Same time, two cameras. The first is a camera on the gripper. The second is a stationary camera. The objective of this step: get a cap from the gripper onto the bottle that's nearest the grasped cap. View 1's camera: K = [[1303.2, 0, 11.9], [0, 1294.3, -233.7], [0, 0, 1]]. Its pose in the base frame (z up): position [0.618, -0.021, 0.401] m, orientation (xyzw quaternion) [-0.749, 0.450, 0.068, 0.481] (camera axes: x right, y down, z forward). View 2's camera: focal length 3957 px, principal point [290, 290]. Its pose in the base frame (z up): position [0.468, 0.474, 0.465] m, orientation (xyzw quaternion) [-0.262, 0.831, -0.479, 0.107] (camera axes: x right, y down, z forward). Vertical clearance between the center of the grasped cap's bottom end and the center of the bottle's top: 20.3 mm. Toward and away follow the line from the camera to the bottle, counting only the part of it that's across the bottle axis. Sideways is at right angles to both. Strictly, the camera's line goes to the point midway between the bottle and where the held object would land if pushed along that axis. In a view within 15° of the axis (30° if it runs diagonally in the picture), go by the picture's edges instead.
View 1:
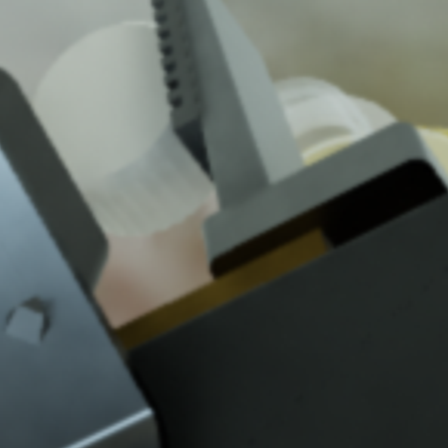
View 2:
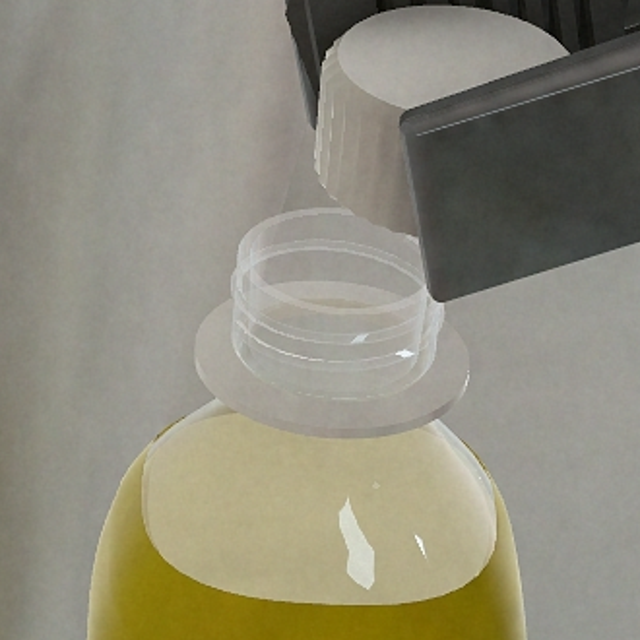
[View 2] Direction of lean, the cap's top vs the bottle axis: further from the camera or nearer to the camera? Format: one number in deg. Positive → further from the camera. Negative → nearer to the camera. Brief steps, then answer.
If it were straight, the cap would be seen about 61° from end-on
It's seen about 60° from end-on
Its top leans 61 - 60 = 1° nearer to the camera, so its bottom points further from the camera
Final answer: -1
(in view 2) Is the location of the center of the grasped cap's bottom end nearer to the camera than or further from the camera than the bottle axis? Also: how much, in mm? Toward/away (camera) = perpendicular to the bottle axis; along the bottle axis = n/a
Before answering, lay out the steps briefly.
View 2: bottom at [444, 176], bottle at [341, 260]
View 1: bottom at [152, 149], bottle at [287, 143]
Let g be the gap along the axis, d the offset away from view 2's camera, and s the offset to the right in view 2
s ≈ 11.2 mm
In view 2 it looks 10.8 mm out along the axis: 0.86 g + 0.51 d - 0.01 s = 10.8
In view 1 it looks 12.4 mm out along the axis: 0.62 g - 0.51 d - 0.6 s = 12.4
Solving: g = 20.3 mm, d = -12.8 mm
Final answer: 12.8 mm nearer
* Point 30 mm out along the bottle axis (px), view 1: [205, 45]
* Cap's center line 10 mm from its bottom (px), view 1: [120, 116]
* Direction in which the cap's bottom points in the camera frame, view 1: [0.54, 0.66, 0.52]
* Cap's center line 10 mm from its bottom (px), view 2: [451, 101]
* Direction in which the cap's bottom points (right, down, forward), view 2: [-0.06, 0.85, 0.52]
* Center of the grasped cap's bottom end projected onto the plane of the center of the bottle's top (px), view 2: [428, 324]
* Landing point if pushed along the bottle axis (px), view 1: [210, 210]
